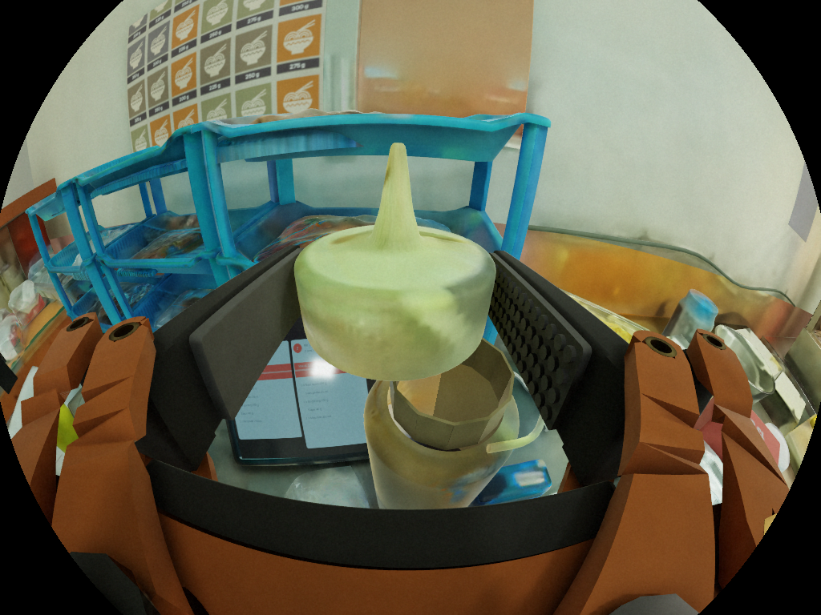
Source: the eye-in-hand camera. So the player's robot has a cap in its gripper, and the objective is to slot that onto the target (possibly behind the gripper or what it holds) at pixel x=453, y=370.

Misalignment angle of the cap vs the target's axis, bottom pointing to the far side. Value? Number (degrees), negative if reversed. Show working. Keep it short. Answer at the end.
If it were straight, the cap would be seen about 51° from end-on
It's seen about 56° from end-on
Its tail end leans 56 - 51 = 5° to the far side, so its bottom points to the near side
Final answer: -5

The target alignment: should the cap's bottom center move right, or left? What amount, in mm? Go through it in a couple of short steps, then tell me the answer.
Bottom at (394, 317), target at (453, 370)
Gap along the axis ≈ 32.9 mm
Pushed straight on, it lands at (393, 375)
Its miss has a component of 59.3 px left
Scale that way ≈ 2.25 px/mm
Offset = 59.3 / 2.25 = 26.4 mm
Final answer: Right, 26.4 mm

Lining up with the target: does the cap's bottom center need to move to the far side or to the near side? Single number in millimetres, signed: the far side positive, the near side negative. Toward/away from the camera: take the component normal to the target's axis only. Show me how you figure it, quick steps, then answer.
Bottom at (394, 317), target at (453, 370)
Gap along the axis ≈ 32.9 mm
Pushed straight on, it lands at (393, 375)
Its miss has a component of 12.6 px to the near side
Scale that way ≈ 1.7 px/mm
Offset = 12.6 / 1.7 = 7.4 mm
Final answer: 7.4

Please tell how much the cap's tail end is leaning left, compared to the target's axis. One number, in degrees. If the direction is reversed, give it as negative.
1

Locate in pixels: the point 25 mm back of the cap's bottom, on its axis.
(395, 252)

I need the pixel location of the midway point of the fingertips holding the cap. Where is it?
(395, 269)

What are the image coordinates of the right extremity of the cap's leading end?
(483, 326)

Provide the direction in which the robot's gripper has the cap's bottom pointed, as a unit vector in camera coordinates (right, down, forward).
[-0.04, 0.85, 0.53]

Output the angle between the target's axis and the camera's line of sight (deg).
42°

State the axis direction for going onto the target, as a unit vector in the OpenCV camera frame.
[-0.05, 0.80, 0.60]

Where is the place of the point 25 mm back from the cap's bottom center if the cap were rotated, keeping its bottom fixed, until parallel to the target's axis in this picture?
(395, 255)
